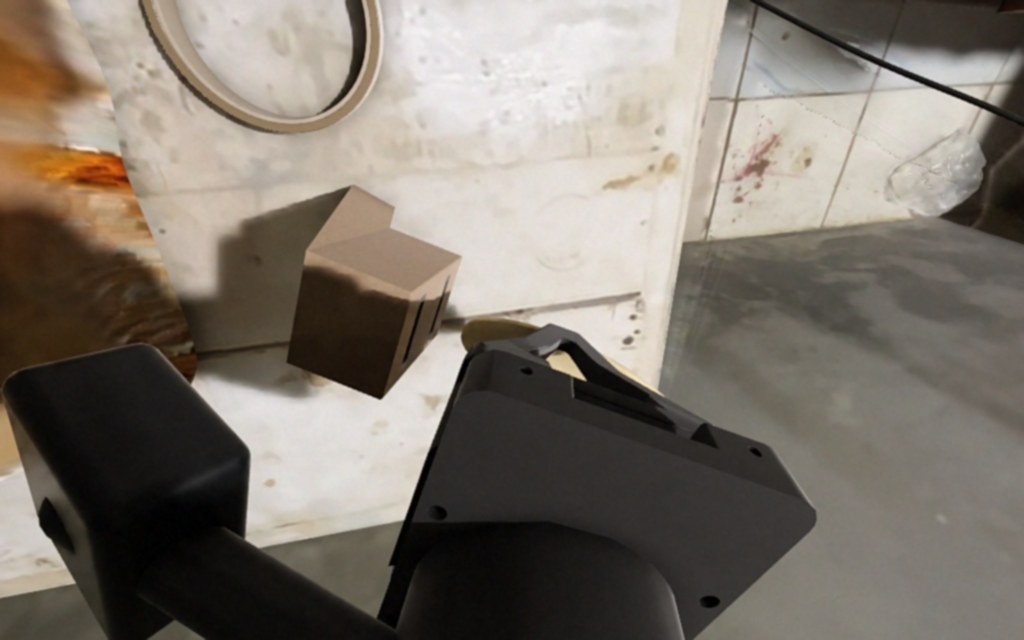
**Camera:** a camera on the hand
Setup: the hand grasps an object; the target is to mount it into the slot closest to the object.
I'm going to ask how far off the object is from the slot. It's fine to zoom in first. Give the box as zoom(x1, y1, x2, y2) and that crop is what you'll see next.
zoom(400, 230, 550, 380)
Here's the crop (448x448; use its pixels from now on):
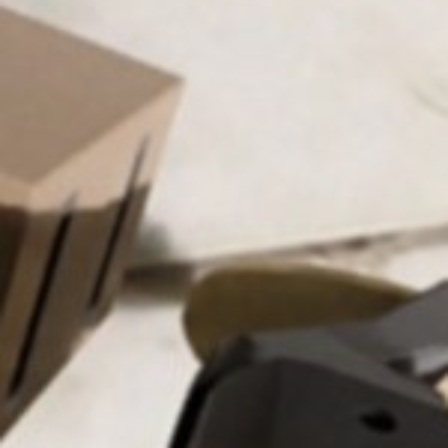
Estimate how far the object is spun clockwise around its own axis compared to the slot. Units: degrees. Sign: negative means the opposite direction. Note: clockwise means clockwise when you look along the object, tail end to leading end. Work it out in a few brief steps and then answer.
Across its leading end, its midline runs from (177, 328) to (199, 268)
Matched to the slot, that would run from (177, 329) to (199, 268)
So it's rolled about 1° anticlockwise
=> -1
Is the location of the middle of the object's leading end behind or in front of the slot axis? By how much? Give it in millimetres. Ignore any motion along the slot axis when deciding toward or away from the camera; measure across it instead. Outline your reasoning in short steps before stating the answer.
Leading end at (188, 299), slot at (38, 308)
Gap along the axis ≈ 18.4 mm
Pushed straight in, it lands at (70, 252)
Its miss has a component of 8.0 px away from the viewer
Scale that way ≈ 1.5 px/mm
Offset = 8.0 / 1.5 = 5.3 mm
=> 5.3 mm behind
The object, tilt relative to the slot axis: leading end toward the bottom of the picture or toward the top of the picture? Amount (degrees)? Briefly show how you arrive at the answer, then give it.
Leading end at (188, 299)
10 mm back along its center line: (250, 327)
If it were straight, that would be at (252, 324)
The difference has a component of 3.1 px toward the bottom of the picture
At about 6.91 px/mm, that's 3.1 / 6.91 = 0.4 mm
Its tail end leans asin(0.4 / 10) = 2° that way, so its leading end points toward the top of the picture
=> 2° up
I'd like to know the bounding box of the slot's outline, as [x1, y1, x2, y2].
[4, 207, 73, 405]
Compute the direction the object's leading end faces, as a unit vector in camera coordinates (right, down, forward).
[-0.91, -0.41, 0.05]
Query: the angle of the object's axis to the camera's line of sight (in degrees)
81
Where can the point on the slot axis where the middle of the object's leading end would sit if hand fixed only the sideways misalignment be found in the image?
(160, 356)
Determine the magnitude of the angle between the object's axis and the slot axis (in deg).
4
